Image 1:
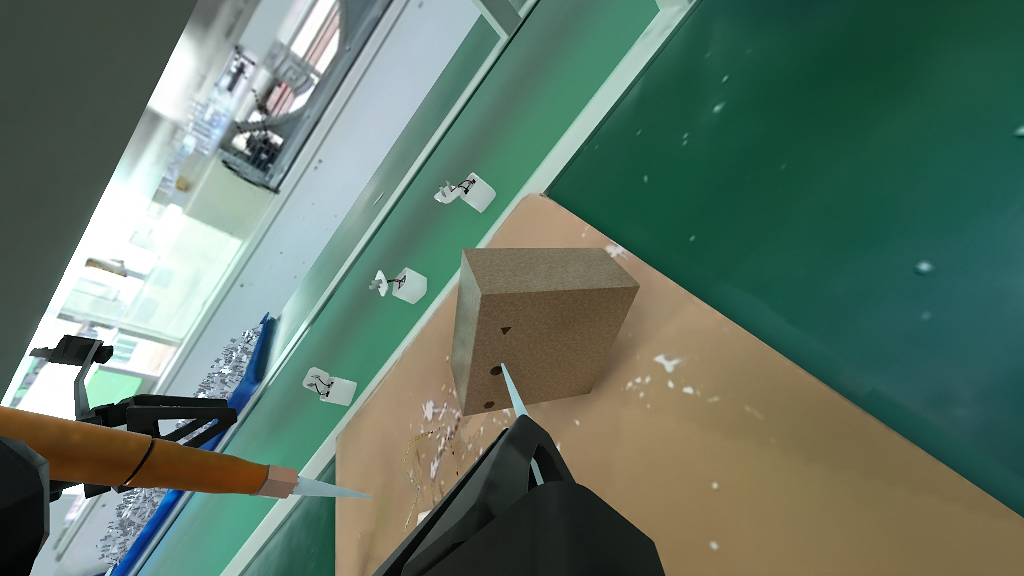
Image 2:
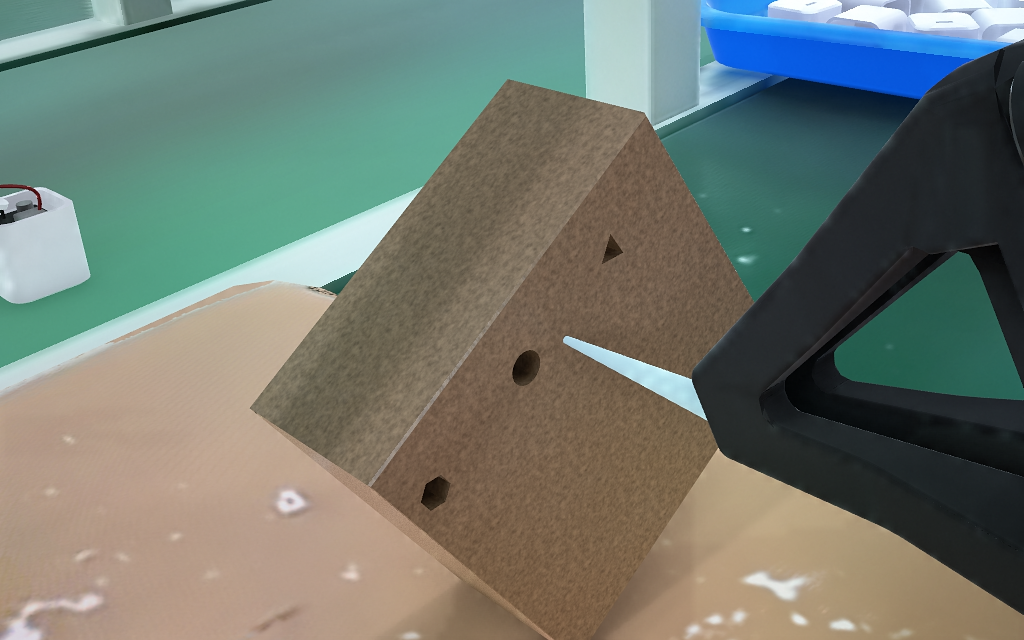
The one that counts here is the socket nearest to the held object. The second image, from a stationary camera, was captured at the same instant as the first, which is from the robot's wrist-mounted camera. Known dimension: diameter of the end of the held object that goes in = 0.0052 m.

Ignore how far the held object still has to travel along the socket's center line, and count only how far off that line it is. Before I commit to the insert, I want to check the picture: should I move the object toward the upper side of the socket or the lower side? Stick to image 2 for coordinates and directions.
Move it toward the lower side in the picture.
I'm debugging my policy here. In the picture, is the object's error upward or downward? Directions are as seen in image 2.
Upward
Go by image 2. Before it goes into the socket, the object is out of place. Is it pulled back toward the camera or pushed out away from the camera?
Pushed out
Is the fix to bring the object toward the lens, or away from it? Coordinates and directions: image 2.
Toward the lens, 3.1 mm.
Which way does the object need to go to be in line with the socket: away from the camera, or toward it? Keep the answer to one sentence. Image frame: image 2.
It needs to go toward the camera.
